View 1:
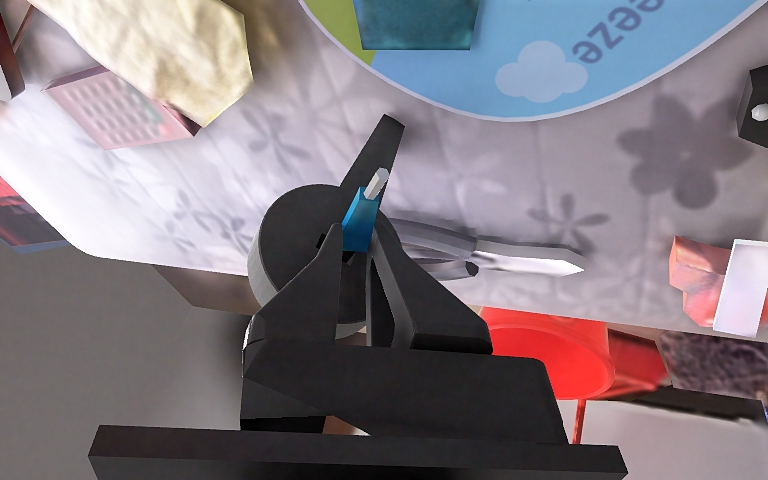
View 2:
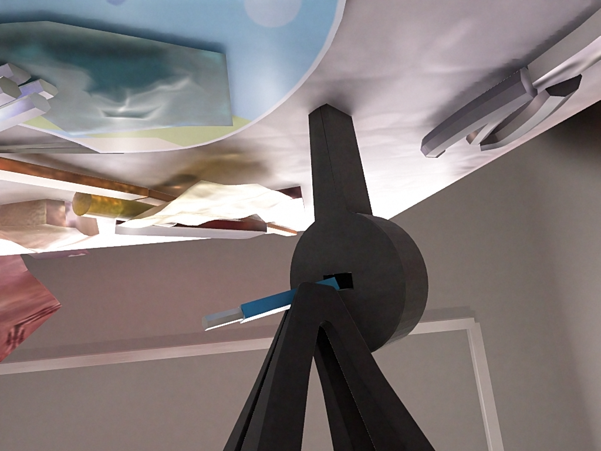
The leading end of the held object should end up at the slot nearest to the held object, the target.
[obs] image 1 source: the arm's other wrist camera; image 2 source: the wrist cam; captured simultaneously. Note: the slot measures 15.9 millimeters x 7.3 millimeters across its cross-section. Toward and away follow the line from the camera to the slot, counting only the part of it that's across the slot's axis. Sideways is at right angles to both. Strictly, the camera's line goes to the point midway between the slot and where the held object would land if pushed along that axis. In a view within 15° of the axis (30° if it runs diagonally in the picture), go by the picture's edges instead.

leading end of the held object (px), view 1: (351,246)
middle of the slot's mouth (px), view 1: (336,249)
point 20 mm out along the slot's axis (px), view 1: (354,225)
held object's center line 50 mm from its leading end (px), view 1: (377,177)
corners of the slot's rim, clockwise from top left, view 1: (322,233), (356,251), (350,265), (315,246)
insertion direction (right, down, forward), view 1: [-0.41, 0.45, 0.79]
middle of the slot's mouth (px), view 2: (337,282)
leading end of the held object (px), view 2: (330,287)
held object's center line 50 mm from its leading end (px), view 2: (210,322)
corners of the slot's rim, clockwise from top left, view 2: (323,275), (351,271), (353,289), (324,291)
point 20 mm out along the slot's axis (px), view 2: (306,285)
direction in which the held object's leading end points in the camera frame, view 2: [0.80, -0.10, 0.60]
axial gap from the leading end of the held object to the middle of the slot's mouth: 9.9 mm
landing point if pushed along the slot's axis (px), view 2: (344,285)
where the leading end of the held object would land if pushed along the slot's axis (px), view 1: (342,256)
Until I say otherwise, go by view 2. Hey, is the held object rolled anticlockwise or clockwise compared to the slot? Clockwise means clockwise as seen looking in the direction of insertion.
anticlockwise
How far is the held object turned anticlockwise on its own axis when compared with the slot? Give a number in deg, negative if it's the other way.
+17
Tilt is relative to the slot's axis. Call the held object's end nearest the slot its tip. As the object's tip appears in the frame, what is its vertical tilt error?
Tip tilted up
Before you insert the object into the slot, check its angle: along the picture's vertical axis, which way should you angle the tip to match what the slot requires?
Down
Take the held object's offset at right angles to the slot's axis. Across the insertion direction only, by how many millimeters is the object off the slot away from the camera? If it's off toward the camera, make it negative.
-3.5 mm
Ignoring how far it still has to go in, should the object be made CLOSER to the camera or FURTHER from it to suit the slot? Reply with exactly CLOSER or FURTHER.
FURTHER
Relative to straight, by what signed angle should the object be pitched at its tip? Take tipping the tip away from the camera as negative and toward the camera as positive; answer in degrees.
-10°
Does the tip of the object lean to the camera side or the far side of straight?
It leans to the camera side, by 10°.
